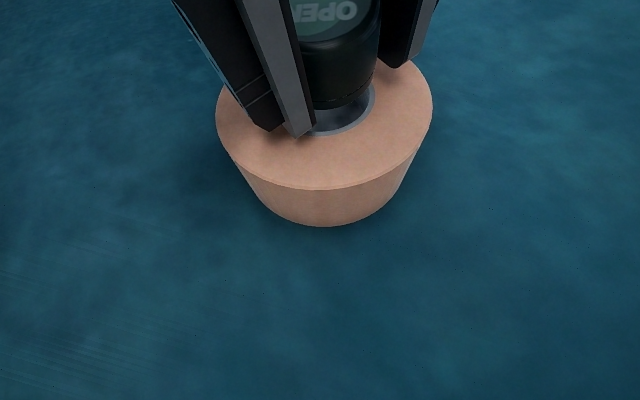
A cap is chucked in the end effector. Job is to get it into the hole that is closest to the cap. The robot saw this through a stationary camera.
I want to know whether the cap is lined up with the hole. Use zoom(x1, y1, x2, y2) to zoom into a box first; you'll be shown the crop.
zoom(230, 0, 480, 250)
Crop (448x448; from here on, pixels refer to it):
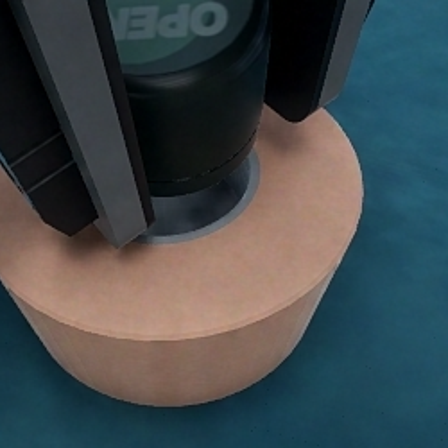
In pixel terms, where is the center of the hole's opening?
(163, 169)
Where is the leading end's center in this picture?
(171, 126)
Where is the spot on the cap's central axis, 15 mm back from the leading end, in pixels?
(161, 36)
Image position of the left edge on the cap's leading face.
(87, 137)
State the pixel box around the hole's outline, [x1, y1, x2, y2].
[78, 114, 250, 236]
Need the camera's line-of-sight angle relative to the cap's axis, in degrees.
47°
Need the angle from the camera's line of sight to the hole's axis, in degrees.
50°
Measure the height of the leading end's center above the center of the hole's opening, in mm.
6 mm
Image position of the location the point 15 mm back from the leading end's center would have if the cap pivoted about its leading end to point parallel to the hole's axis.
(167, 26)
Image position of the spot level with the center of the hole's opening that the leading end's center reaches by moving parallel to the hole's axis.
(172, 157)
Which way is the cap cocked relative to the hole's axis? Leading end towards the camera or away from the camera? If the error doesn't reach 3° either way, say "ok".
away
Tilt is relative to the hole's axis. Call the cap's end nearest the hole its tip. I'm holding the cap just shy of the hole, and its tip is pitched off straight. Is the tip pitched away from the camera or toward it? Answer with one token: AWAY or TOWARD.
AWAY
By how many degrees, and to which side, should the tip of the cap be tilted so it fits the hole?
3° to the left
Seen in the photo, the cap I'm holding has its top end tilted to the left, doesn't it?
Yes
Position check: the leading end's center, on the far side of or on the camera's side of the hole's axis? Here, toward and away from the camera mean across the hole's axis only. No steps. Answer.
far side
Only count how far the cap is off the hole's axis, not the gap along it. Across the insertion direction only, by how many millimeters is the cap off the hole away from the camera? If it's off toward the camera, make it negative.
+3 mm
